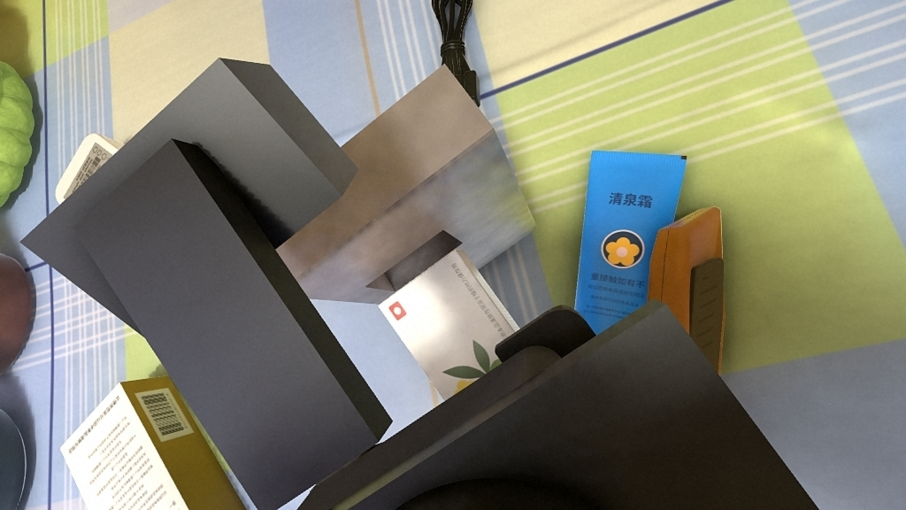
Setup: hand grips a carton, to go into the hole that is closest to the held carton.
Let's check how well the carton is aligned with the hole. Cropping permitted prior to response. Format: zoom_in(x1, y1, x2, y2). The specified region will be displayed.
zoom_in(250, 210, 490, 450)
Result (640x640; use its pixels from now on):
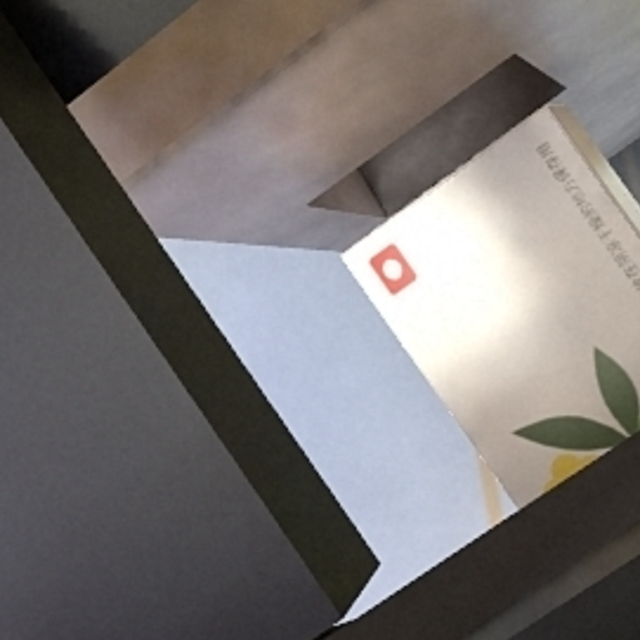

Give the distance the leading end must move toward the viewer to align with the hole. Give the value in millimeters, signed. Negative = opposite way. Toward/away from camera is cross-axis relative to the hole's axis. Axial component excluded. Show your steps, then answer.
Leading end at (459, 174), hole at (444, 143)
Gap along the axis ≈ 5.4 mm
Pushed straight in, it lands at (441, 144)
Its miss has a component of 0.3 px toward the viewer
Scale that way ≈ 2.04 px/mm
Offset = 0.3 / 2.04 = 0.1 mm
=> -0.1

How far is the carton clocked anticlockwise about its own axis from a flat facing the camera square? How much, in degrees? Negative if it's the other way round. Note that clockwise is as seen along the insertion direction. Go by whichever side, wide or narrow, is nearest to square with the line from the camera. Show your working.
Across its leading end, its midline runs from (364, 243) to (556, 103)
Square to the camera, that would run from (360, 245) to (557, 104)
So it's rolled about 11° anticlockwise
=> 11

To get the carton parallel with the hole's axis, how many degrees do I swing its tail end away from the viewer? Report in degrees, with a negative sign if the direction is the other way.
-13

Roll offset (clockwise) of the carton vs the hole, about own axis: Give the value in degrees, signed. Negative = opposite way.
3

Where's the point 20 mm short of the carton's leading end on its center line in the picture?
(538, 284)

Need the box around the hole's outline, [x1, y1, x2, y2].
[304, 52, 567, 218]

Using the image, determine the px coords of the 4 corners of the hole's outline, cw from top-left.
(304, 205), (514, 52), (567, 88), (386, 218)

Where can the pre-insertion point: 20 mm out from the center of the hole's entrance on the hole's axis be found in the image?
(512, 254)

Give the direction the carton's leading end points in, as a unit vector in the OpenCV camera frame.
[-0.58, -0.81, 0.06]

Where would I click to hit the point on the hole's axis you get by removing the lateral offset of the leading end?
(462, 172)
